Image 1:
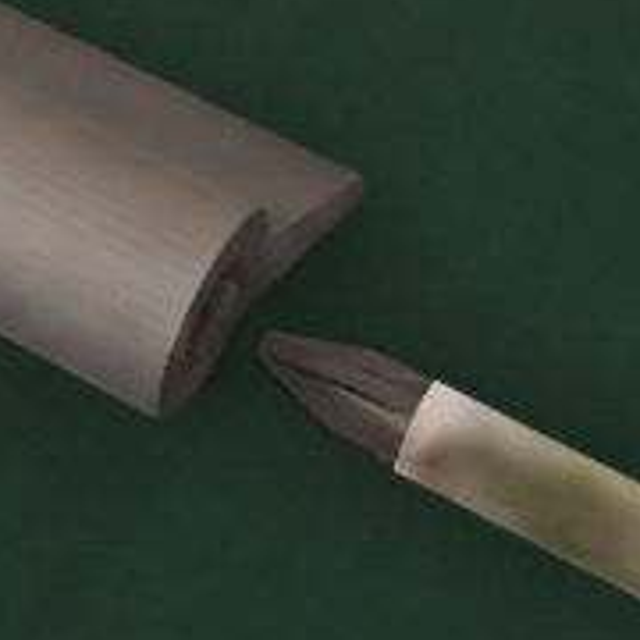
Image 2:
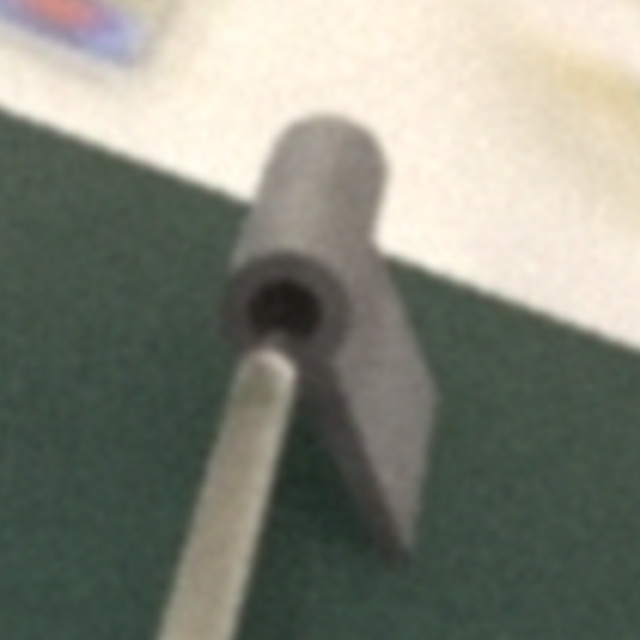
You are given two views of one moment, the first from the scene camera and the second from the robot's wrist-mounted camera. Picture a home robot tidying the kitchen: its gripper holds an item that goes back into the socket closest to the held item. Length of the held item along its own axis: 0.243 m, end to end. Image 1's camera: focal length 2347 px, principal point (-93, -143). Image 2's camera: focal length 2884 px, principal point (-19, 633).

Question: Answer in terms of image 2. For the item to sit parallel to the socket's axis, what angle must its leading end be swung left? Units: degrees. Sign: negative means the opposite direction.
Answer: -1

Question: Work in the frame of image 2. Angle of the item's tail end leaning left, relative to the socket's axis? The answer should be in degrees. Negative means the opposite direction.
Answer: -1

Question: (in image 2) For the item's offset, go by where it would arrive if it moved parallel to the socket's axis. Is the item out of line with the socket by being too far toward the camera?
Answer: No

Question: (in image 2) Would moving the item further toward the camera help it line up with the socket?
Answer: Yes
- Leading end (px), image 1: (261, 347)
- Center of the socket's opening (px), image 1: (214, 313)
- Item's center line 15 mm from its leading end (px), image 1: (496, 464)
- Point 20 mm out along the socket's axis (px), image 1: (526, 476)
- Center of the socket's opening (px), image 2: (285, 313)
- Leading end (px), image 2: (277, 338)
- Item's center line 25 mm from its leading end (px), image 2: (251, 443)
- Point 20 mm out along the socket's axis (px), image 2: (262, 390)
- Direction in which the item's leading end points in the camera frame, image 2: [0.19, -0.50, 0.85]
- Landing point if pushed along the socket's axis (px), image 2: (280, 326)
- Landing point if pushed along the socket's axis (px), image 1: (215, 323)
